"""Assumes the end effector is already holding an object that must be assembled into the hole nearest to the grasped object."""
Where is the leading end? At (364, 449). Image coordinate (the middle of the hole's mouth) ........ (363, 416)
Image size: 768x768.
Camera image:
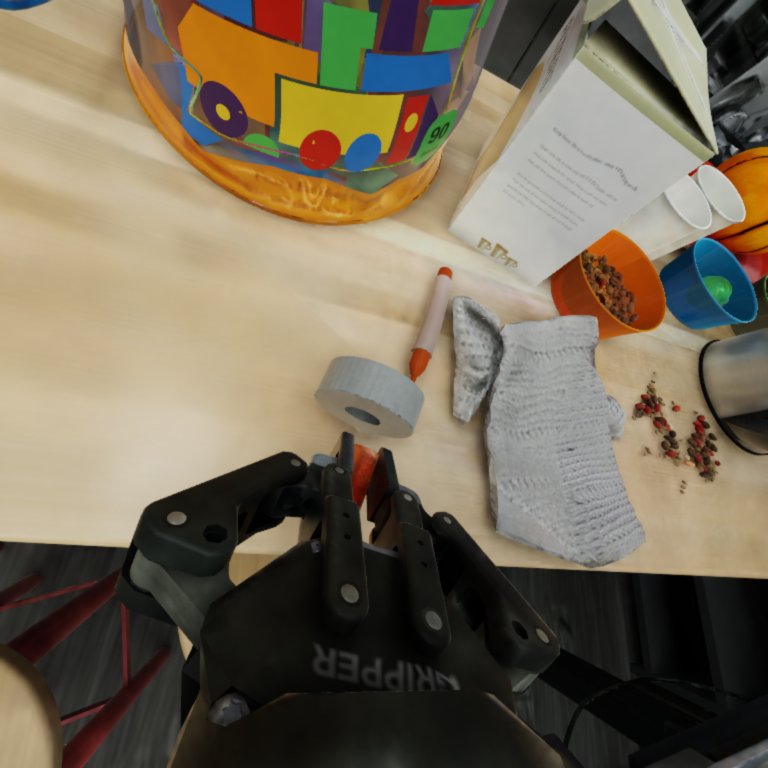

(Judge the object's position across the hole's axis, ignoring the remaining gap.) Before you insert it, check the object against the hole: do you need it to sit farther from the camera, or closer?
Farther
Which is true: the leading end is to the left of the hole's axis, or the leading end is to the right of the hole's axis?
right
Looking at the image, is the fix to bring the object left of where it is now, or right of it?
The fix is to bring it left.
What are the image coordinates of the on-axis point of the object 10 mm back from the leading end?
(357, 467)
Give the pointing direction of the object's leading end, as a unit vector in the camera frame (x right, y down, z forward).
[0.33, -0.86, 0.39]
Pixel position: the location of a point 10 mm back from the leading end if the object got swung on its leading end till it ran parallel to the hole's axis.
(357, 466)
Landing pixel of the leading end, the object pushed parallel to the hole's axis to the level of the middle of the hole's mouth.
(377, 416)
